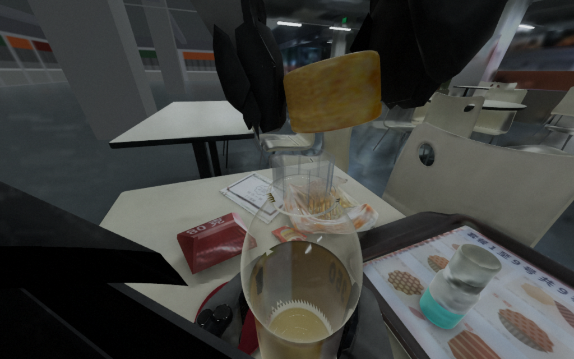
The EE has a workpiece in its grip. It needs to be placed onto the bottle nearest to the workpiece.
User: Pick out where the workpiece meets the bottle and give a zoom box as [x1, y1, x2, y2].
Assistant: [240, 20, 430, 210]
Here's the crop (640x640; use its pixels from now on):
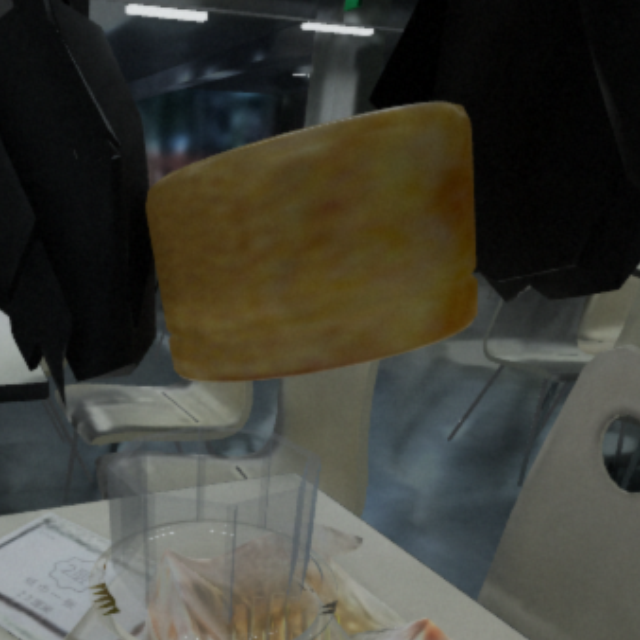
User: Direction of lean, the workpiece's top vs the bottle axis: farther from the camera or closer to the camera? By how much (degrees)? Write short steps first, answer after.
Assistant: If it were straight, the workpiece would be seen about 77° from end-on
It's seen about 81° from end-on
Its top leans 81 - 77 = 4° farther from the camera, so its bottom points closer to the camera
=> Farther, 4°
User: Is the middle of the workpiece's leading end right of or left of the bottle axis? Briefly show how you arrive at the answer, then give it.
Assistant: Bottom at (316, 343), bottle at (214, 460)
Gap along the axis ≈ 12.6 mm
Pushed straight on, it lands at (302, 459)
Its miss has a component of 87.4 px right
Scale that way ≈ 9.12 px/mm
Offset = 87.4 / 9.12 = 9.6 mm
=> Right
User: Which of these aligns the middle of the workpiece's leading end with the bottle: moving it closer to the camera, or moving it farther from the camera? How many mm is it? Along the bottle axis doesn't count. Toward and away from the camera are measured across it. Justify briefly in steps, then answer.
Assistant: Bottom at (316, 343), bottle at (214, 460)
Gap along the axis ≈ 12.6 mm
Pushed straight on, it lands at (302, 459)
Its miss has a component of 7.0 px farther from the camera
Scale that way ≈ 3.54 px/mm
Offset = 7.0 / 3.54 = 2.0 mm
=> Closer, 2.0 mm
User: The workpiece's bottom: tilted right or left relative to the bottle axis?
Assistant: Right
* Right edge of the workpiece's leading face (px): (472, 313)
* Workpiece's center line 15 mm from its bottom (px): (298, 176)
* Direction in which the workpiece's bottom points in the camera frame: [0.21, 0.89, 0.40]
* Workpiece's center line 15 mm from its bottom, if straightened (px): (336, 170)
